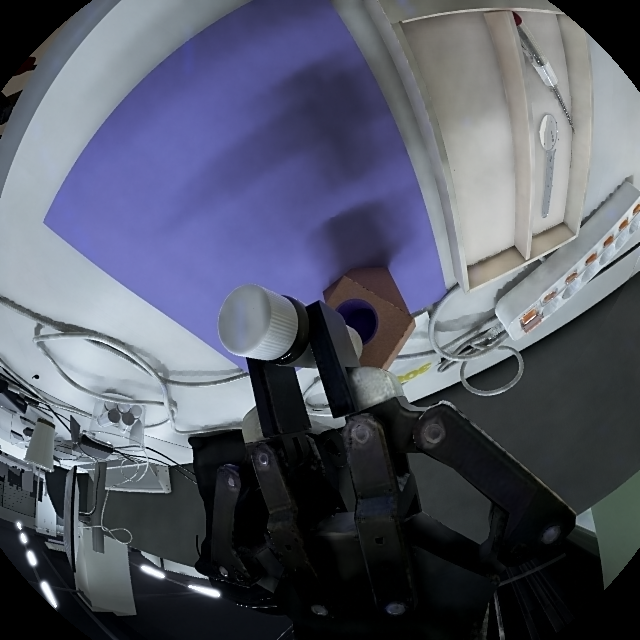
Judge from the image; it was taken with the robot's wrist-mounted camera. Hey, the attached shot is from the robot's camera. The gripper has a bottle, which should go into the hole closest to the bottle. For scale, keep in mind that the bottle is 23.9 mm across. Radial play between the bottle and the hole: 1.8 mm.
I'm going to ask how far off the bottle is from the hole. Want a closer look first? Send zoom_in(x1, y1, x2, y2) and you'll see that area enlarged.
zoom_in(220, 240, 410, 430)
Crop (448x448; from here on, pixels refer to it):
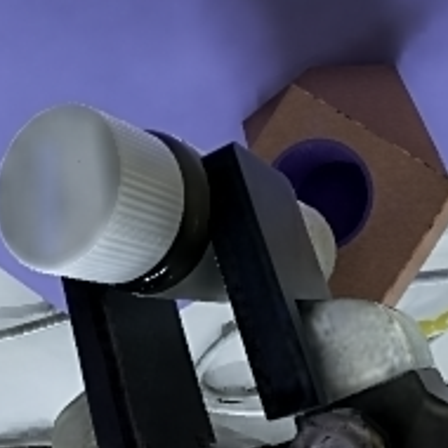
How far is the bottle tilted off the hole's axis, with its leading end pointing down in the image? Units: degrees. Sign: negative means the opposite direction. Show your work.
Leading end at (288, 255)
50 mm back along its center line: (171, 221)
If it were straight, that would be at (194, 246)
The difference has a component of 26.0 px up in the image
At about 6.51 px/mm, that's 26.0 / 6.51 = 4.0 mm
Its rear end leans asin(4.0 / 50) = 5° that way, so its leading end points down in the image
So: 5
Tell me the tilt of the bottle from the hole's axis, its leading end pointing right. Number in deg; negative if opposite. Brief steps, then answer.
Leading end at (288, 255)
50 mm back along its center line: (171, 221)
If it were straight, that would be at (194, 246)
The difference has a component of 23.8 px left
At about 5.87 px/mm, that's 23.8 / 5.87 = 4.1 mm
Its rear end leans asin(4.1 / 50) = 5° that way, so its leading end points right
So: 5
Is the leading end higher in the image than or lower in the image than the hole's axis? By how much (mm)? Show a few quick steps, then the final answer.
Leading end at (288, 255), hole at (316, 195)
Gap along the axis ≈ 24.3 mm
Pushed straight in, it lands at (315, 257)
Its miss has a component of 62.6 px down in the image
Scale that way ≈ 3.81 px/mm
Offset = 62.6 / 3.81 = 16.4 mm
So: lower, 16.4 mm
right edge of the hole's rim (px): (367, 192)
